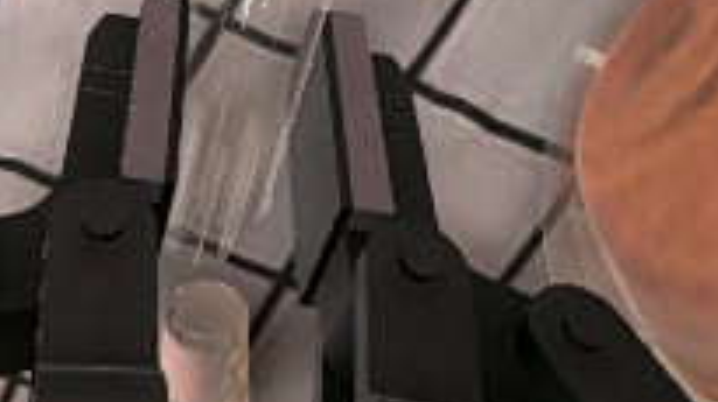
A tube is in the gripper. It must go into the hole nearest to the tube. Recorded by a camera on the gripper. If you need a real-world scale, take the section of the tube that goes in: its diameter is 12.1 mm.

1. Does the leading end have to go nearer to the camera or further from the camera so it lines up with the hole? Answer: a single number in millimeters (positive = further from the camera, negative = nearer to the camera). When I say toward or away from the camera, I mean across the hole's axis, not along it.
2.9
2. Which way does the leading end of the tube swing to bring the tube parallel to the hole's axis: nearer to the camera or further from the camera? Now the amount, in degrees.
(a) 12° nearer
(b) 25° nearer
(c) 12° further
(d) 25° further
a
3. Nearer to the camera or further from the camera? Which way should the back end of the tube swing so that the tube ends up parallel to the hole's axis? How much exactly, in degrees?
Further, 12°
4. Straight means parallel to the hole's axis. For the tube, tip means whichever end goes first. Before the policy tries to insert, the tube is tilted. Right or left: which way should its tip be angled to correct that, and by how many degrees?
Right, 6 degrees
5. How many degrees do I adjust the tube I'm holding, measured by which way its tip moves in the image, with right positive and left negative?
6°
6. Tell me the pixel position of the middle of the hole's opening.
(209, 307)
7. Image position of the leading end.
(197, 237)
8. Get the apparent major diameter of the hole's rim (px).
73 px
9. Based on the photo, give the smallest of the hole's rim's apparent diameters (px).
52 px
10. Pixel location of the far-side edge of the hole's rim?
(211, 282)
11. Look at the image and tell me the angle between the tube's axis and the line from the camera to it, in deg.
38°
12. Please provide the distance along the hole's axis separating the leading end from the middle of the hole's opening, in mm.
18.4 mm
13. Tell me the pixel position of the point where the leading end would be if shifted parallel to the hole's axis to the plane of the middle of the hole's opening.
(189, 317)
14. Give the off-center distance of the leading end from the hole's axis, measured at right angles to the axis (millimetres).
4.4 mm
